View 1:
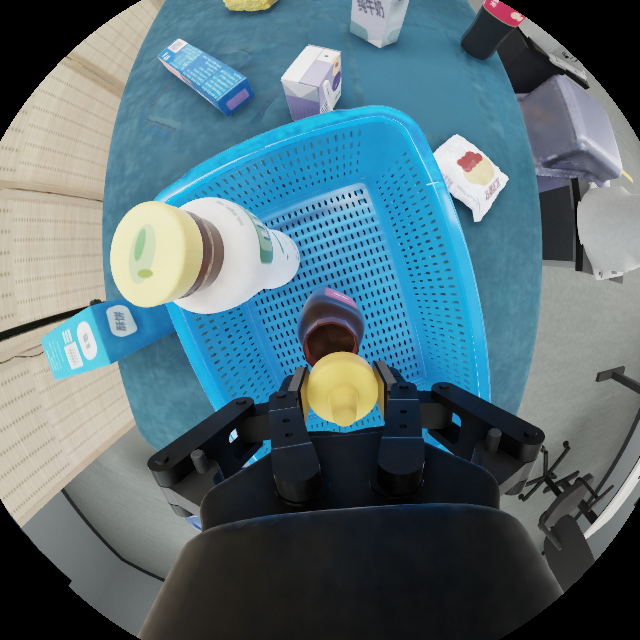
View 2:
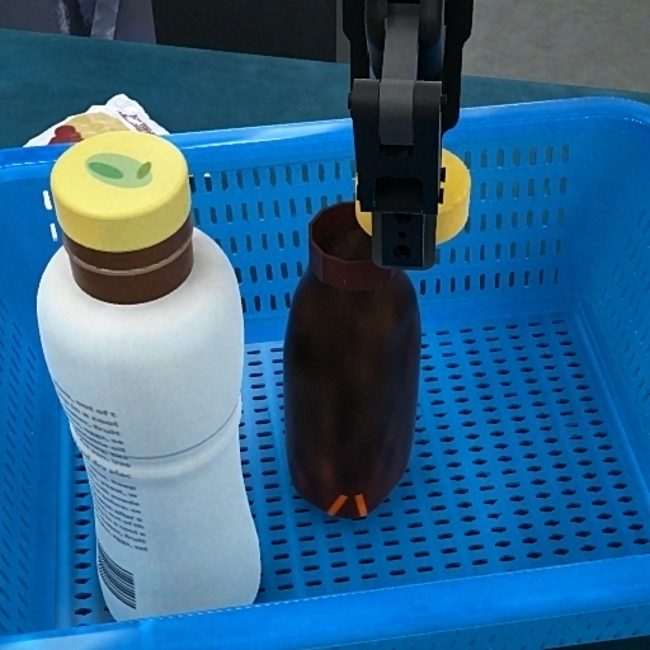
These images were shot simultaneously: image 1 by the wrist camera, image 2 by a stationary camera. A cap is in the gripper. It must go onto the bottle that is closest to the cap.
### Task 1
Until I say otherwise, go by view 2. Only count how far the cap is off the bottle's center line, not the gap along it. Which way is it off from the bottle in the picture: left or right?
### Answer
Right
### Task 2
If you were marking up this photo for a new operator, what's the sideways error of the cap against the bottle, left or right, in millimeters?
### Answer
Right, 20.3 mm
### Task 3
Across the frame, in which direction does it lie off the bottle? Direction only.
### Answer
right
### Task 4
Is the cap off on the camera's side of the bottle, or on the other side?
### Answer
the other side
